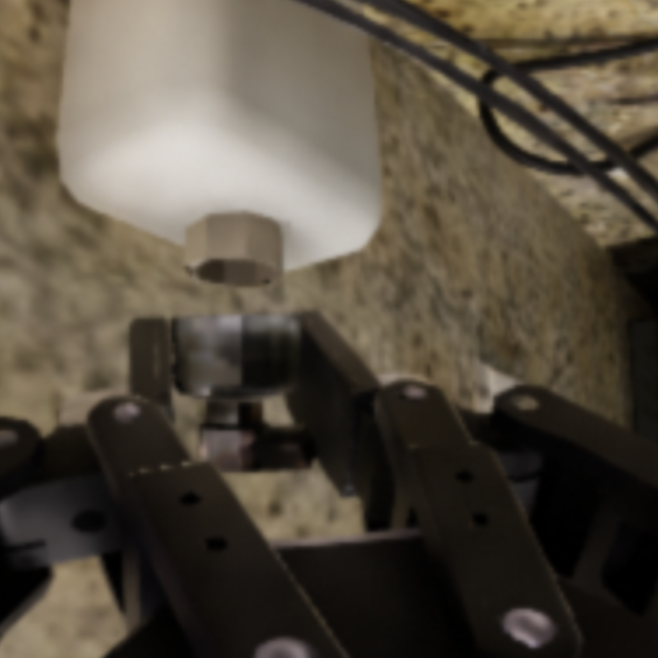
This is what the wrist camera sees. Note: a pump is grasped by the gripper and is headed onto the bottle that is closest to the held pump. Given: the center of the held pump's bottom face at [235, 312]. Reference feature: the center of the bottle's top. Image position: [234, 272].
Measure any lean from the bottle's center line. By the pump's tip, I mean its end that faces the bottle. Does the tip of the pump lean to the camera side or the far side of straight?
It leans to the camera side, by 18°.
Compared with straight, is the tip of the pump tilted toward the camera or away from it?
The tip is tilted 18° toward the camera.
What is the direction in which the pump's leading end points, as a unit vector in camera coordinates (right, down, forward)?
[0.00, -1.00, -0.06]
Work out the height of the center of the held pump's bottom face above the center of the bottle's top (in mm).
8 mm
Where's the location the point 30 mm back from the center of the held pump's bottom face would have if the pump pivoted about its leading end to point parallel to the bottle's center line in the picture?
[230, 467]
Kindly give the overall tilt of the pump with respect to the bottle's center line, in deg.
18°
